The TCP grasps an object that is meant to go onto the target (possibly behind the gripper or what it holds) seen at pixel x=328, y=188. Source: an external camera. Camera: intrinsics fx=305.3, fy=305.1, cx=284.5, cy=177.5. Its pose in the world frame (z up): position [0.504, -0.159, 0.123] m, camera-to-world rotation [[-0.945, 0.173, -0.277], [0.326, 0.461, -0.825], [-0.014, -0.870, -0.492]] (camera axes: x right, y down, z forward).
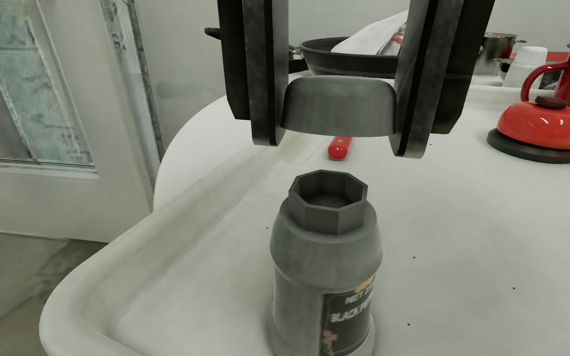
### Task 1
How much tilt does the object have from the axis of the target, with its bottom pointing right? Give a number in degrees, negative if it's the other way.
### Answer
-1
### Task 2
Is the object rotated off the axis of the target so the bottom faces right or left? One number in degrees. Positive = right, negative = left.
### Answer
-1
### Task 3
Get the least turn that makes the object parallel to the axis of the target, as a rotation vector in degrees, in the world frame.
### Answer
[-11, 7, 0]
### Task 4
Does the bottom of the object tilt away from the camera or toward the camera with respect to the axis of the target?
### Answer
toward
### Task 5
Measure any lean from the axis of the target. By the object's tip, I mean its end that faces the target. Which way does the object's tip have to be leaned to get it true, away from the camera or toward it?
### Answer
Away
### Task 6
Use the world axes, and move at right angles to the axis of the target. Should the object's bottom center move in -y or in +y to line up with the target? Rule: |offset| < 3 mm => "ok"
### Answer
ok
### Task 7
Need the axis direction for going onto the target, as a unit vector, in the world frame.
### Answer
[0.00, 0.00, -1.00]
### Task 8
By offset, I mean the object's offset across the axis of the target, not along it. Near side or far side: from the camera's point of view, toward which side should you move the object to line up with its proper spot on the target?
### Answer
Far side
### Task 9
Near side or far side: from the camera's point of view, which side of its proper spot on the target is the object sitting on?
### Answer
Near side
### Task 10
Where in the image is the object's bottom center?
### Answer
(336, 127)
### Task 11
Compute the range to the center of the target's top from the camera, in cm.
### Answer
9.6 cm
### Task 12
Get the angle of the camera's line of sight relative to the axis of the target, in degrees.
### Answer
59
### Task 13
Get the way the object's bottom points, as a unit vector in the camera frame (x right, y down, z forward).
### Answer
[-0.04, 0.96, 0.29]
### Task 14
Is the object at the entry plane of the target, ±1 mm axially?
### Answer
no
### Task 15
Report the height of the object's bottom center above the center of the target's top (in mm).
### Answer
20.4
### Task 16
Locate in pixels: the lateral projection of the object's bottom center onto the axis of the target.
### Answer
(332, 125)
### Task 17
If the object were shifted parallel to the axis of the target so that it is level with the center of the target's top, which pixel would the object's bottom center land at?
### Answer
(331, 190)
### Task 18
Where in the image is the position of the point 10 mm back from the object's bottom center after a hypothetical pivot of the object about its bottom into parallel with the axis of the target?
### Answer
(338, 90)
